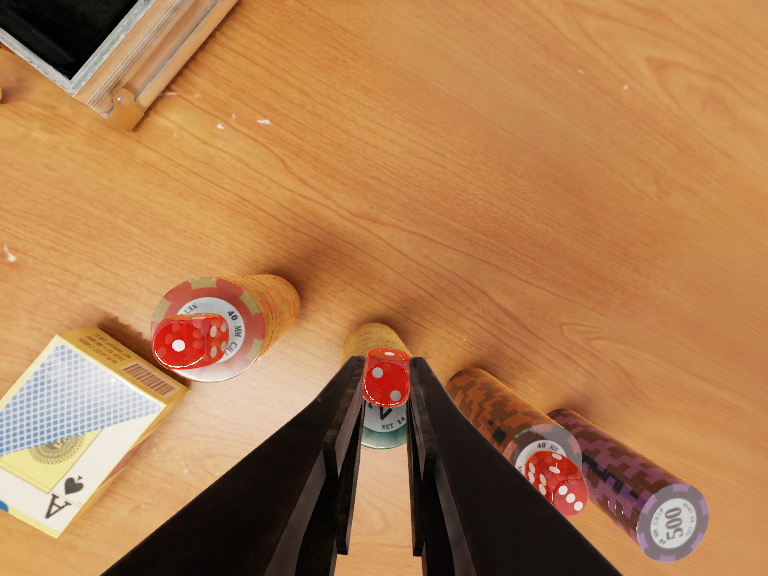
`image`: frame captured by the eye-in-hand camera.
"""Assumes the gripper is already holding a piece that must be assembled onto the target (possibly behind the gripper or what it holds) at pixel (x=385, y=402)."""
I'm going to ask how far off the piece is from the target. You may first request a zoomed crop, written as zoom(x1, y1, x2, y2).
zoom(270, 180, 550, 460)
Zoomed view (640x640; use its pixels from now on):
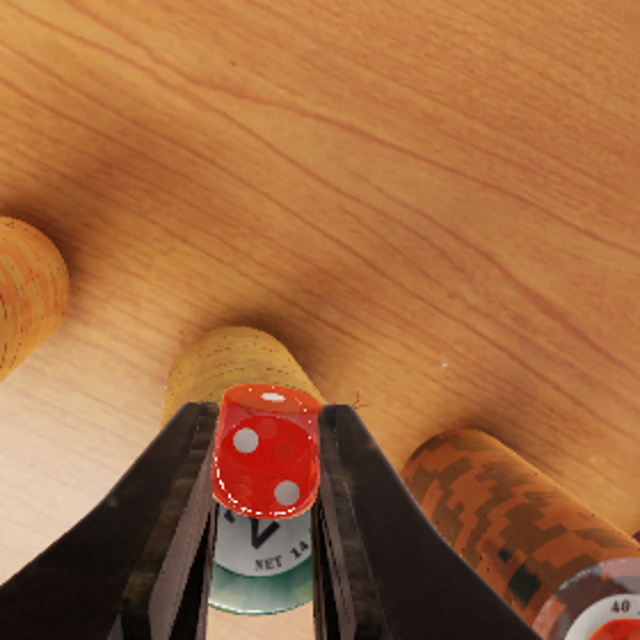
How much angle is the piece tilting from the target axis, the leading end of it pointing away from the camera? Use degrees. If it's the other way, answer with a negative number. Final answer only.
3
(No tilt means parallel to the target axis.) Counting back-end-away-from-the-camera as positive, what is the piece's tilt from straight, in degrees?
-3 degrees
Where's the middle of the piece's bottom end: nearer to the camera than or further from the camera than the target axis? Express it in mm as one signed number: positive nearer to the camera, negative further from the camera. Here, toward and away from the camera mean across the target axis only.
15
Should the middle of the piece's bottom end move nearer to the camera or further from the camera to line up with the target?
Further
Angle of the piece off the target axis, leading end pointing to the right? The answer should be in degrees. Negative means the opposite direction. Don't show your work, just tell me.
7
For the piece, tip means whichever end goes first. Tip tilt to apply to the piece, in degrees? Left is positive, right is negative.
+7°
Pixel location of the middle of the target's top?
(263, 508)
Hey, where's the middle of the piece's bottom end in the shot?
(267, 428)
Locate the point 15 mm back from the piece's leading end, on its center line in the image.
(266, 464)
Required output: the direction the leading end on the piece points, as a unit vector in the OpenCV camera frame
[0.02, -0.04, 1.00]
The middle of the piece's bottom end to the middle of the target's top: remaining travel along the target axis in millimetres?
3 mm
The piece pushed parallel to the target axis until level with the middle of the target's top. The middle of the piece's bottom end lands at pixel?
(265, 423)
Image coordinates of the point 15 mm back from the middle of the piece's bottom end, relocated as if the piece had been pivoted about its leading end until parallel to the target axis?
(280, 466)
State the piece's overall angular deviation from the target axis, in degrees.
8°
